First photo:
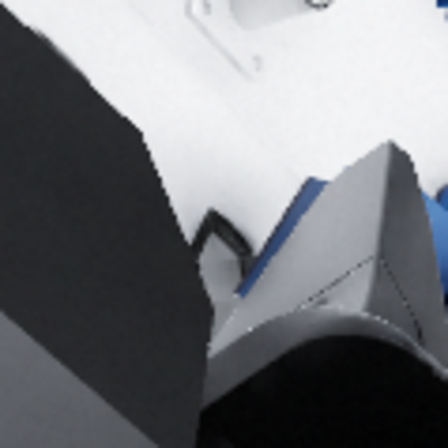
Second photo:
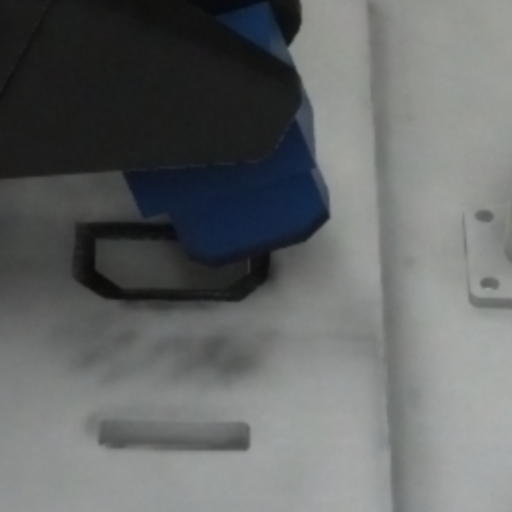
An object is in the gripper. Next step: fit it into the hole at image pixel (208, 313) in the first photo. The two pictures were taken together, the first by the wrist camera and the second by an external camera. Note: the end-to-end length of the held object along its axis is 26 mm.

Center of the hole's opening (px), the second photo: x=172, y=263
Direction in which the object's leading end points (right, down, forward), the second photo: [0.32, 0.73, 0.60]
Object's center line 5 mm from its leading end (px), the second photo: x=244, y=200
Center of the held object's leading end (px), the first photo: x=293, y=252
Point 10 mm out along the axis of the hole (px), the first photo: x=262, y=306

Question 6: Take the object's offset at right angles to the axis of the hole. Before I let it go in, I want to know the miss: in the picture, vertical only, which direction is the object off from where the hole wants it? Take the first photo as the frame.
Up

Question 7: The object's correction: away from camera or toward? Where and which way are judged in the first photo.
Toward the camera.
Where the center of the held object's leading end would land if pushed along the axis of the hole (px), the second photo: x=256, y=283
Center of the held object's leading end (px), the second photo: x=259, y=233

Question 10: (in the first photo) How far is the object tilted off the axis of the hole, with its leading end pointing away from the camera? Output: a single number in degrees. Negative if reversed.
+18

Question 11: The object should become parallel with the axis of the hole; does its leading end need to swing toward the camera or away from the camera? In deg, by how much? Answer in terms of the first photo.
Toward, 18°
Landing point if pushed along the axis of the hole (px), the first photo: x=252, y=259
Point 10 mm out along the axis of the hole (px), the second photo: x=174, y=200

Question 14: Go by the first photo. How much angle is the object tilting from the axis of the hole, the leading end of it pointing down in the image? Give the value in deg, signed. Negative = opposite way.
-13

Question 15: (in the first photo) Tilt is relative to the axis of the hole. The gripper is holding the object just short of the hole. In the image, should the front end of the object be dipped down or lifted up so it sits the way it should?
down

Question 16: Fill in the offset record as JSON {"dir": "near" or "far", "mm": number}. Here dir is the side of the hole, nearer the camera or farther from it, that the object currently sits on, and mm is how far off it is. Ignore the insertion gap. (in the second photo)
{"dir": "near", "mm": 2.8}

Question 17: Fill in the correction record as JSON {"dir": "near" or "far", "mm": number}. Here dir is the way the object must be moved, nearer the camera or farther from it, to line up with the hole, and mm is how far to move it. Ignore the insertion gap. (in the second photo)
{"dir": "far", "mm": 2.8}
